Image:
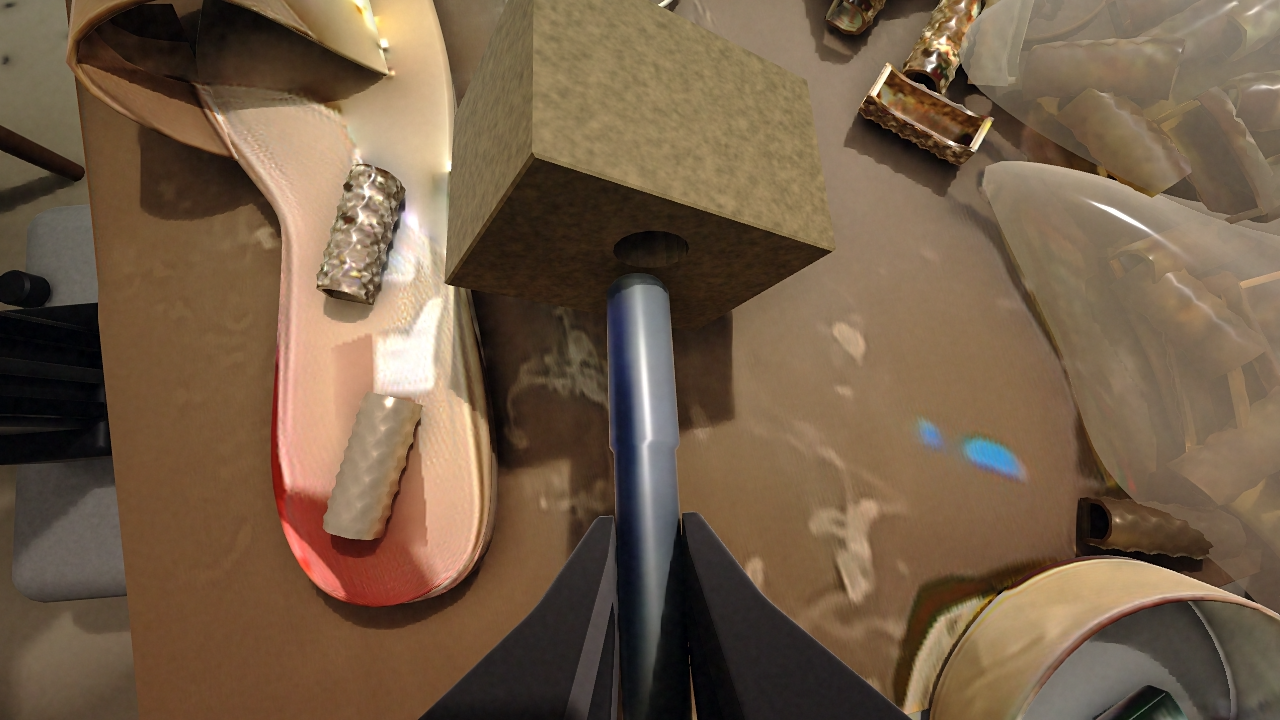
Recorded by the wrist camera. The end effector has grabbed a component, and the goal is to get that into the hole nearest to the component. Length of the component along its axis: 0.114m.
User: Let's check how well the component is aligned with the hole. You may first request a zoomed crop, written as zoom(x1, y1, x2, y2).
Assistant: zoom(420, 130, 780, 490)
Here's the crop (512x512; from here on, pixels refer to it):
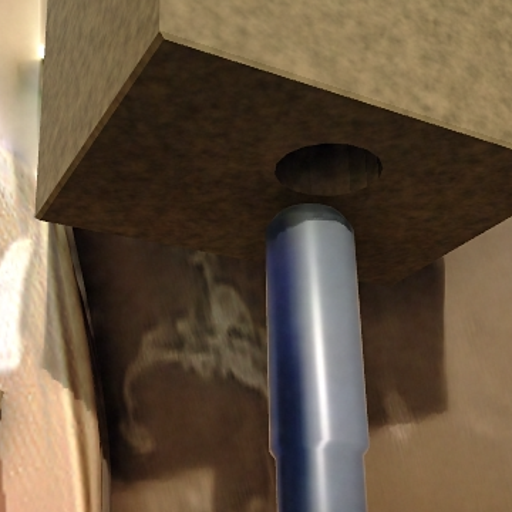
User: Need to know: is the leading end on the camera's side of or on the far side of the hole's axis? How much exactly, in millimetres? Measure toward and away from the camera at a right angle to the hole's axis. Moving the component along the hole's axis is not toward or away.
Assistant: 9.0 mm to the far side
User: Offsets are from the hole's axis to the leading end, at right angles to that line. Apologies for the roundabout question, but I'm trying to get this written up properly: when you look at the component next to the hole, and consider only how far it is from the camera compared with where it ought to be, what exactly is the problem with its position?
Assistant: It's too far from the camera
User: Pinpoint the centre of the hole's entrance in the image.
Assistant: [328, 171]
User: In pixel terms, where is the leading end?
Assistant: [308, 218]
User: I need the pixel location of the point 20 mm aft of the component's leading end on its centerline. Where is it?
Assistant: [314, 347]
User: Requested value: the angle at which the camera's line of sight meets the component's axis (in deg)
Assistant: 63
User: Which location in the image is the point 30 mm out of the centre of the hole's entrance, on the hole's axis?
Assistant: [341, 380]
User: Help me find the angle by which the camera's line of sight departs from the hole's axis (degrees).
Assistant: 61
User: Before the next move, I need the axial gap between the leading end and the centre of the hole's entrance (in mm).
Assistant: 2.6
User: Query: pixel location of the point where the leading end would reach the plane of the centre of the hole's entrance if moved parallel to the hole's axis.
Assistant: [308, 202]
